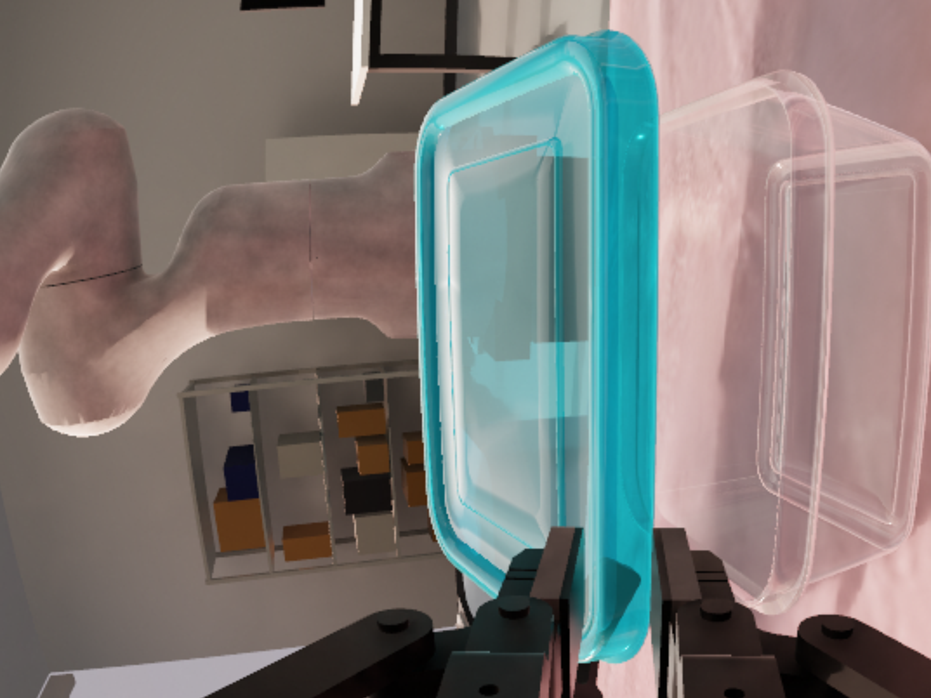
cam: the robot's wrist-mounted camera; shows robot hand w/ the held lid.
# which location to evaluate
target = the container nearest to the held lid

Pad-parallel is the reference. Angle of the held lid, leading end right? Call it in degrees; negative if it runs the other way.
55

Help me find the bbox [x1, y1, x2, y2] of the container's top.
[619, 61, 795, 634]

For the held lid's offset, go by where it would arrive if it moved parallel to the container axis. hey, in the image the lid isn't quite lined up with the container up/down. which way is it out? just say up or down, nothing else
down

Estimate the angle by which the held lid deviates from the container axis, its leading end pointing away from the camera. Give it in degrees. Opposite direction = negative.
13

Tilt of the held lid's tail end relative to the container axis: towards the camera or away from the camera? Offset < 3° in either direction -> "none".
Towards

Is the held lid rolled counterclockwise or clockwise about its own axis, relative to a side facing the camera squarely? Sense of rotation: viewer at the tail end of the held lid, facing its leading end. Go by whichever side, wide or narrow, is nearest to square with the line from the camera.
Clockwise

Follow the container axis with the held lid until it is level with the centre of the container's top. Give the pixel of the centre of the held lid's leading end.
[690, 340]

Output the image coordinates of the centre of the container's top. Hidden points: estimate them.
[689, 337]

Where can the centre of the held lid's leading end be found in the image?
[525, 346]

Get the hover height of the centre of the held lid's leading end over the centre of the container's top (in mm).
47.1 mm
